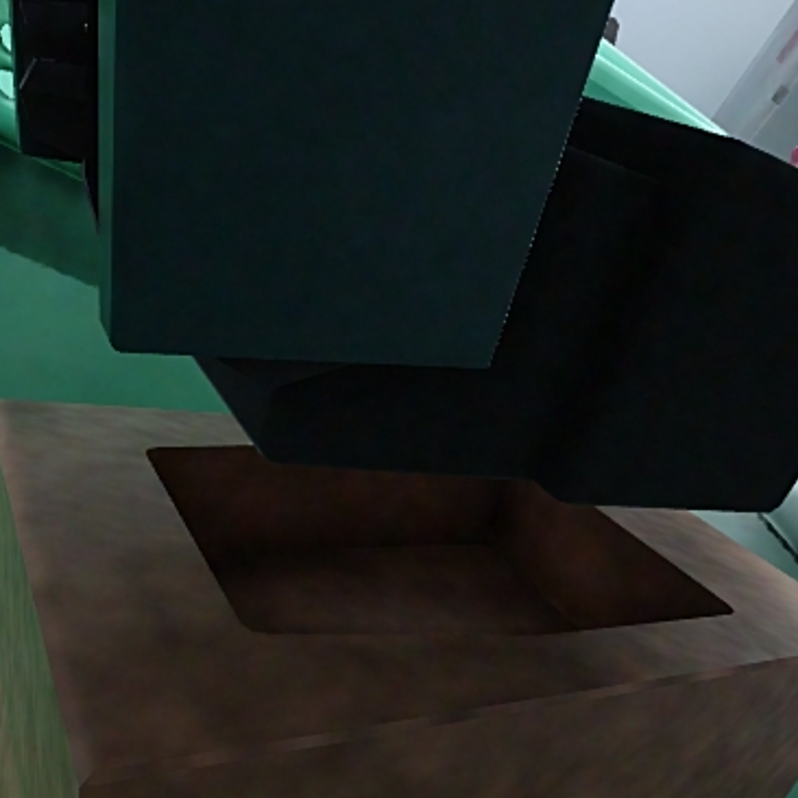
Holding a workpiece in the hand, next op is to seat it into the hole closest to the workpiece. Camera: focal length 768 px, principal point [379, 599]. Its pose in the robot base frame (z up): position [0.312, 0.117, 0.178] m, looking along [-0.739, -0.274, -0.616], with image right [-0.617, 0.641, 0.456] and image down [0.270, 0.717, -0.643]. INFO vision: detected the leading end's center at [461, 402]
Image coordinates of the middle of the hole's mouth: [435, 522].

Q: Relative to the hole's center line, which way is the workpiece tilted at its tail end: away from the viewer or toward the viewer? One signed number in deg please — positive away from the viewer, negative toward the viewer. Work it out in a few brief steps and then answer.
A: If it were straight, the workpiece would be seen about 75° from end-on
It's seen about 74° from end-on
Its tail end leans 75 - 74 = 1° toward the viewer, so its leading end points away from the viewer
Answer: -1
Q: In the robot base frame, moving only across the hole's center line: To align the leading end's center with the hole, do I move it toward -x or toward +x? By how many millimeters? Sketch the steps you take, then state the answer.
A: Move to the right ≈ 1.3 mm, along [-0.48, 0.83, 0.26]
Move away from the viewer ≈ 3.6 mm, along [-0.88, -0.46, -0.15]
x: 1.3 × -0.48 + 3.6 × -0.88 = -3.8 mm
Answer: -x, 3.8 mm
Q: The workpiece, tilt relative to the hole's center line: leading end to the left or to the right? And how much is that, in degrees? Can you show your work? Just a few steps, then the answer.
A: Leading end at [461, 402]
10 mm back along its center line: [495, 314]
If it were straight, that would be at [489, 311]
The difference has a component of 6.5 px to the right
At about 9.51 px/mm, that's 6.5 / 9.51 = 0.7 mm
Its tail end leans asin(0.7 / 10) = 4° that way, so its leading end points to the left
Answer: Left, 4 degrees
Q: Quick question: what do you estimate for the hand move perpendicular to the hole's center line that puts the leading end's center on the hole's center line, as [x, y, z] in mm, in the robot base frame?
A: [-3.7, -0.5, -0.2]
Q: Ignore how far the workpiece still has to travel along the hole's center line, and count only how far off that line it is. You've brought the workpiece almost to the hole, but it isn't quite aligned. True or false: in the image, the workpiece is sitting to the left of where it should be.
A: True
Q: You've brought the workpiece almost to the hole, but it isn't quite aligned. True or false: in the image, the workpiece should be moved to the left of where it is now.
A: False
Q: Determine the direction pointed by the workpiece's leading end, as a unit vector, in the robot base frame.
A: [0.01, 0.23, -0.97]
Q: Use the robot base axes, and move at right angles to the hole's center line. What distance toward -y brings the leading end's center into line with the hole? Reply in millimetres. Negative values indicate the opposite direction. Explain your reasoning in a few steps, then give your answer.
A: Move to the right ≈ 1.3 mm, along [-0.48, 0.83, 0.26]
Move away from the viewer ≈ 3.6 mm, along [-0.88, -0.46, -0.15]
y: 1.3 × 0.83 + 3.6 × -0.46 = -0.6 mm
Answer: 0.6
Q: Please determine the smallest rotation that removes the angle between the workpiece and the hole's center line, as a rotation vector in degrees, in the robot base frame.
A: [4, 1, 0]
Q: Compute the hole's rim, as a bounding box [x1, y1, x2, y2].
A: [147, 443, 714, 635]
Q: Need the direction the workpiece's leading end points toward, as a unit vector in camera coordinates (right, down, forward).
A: [-0.30, 0.79, 0.53]
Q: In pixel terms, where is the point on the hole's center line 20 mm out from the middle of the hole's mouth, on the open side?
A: [484, 367]
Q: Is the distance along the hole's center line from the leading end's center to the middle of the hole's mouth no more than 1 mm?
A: No
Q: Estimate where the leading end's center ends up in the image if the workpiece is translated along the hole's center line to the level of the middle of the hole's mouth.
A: [422, 530]
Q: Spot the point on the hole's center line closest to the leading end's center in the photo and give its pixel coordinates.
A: [474, 398]
